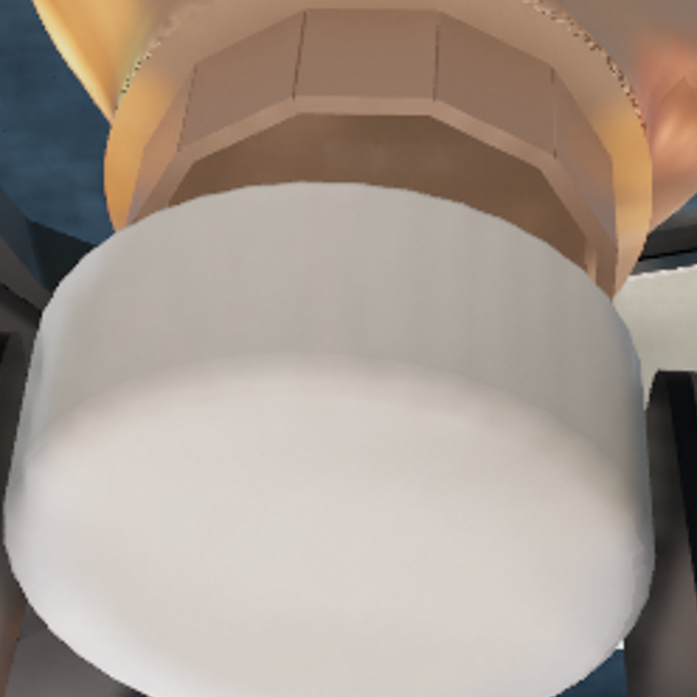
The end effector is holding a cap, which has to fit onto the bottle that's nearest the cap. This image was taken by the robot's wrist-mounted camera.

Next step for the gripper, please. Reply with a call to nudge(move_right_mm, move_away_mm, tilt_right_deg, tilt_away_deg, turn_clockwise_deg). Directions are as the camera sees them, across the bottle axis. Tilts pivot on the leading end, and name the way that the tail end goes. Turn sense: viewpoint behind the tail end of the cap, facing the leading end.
nudge(1.6, -0.2, -1, -7, 0)
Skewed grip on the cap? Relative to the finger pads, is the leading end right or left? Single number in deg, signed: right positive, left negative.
0
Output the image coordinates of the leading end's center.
[337, 390]
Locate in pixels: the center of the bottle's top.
[368, 294]
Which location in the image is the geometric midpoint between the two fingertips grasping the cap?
[326, 507]
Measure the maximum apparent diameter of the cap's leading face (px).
606 px
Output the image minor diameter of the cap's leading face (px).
381 px
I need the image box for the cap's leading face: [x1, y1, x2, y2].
[35, 177, 641, 558]
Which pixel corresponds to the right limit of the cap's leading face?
[644, 414]
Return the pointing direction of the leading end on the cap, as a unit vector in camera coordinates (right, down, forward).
[0.08, -0.74, 0.67]
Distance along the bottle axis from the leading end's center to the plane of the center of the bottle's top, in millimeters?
9.7 mm
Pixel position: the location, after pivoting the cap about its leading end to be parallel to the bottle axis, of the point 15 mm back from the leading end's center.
[322, 563]
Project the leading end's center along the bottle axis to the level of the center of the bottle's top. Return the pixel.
[346, 294]
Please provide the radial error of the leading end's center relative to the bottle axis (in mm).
1.6 mm
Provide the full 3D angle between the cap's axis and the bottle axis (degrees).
7 deg
